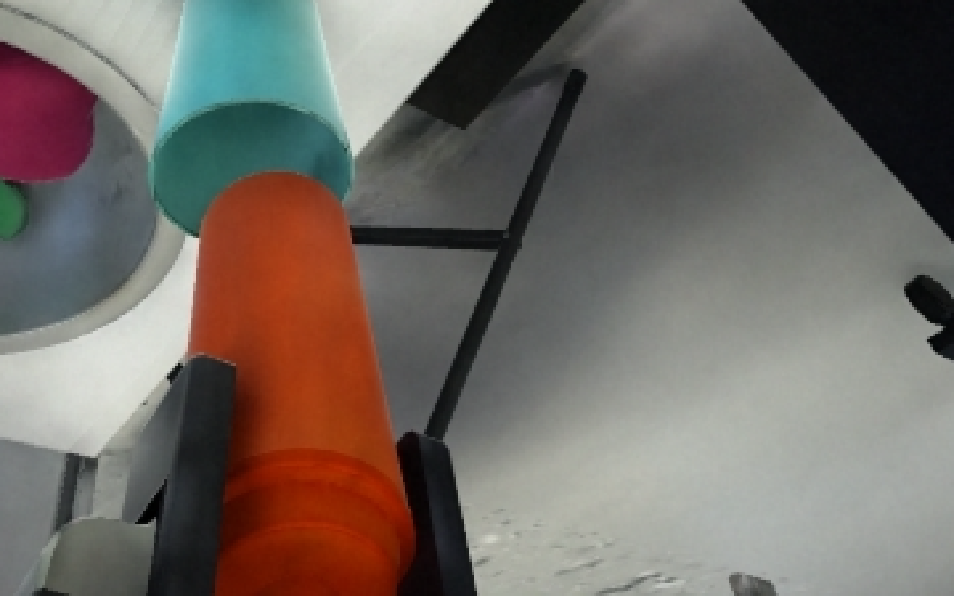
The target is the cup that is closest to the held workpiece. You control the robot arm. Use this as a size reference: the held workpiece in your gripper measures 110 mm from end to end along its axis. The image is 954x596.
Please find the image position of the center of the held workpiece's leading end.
(275, 234)

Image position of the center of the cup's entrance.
(252, 179)

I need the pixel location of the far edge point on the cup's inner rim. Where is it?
(255, 245)

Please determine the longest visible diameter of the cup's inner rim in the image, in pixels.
196

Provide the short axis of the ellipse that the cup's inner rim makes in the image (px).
141

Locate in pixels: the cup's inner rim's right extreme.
(350, 175)

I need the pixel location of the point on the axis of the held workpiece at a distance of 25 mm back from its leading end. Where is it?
(278, 300)

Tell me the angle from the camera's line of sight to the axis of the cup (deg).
44

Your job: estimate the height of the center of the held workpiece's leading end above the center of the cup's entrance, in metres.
0.0095

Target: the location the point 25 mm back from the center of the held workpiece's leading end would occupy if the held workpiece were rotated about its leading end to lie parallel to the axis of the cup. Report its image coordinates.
(279, 326)

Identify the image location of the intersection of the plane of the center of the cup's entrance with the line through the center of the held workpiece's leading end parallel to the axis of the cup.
(273, 204)

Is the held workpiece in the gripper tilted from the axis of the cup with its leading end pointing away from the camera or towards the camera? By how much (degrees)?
16° away

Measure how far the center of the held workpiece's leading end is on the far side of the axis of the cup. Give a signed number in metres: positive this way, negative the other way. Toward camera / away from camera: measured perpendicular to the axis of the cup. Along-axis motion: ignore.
0.0085

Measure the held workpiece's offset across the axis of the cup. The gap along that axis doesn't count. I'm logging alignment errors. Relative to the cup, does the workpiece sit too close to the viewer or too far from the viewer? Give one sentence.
It sits too far from the viewer.

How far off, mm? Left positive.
-4.7 mm

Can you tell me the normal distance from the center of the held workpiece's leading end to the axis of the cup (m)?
0.0097
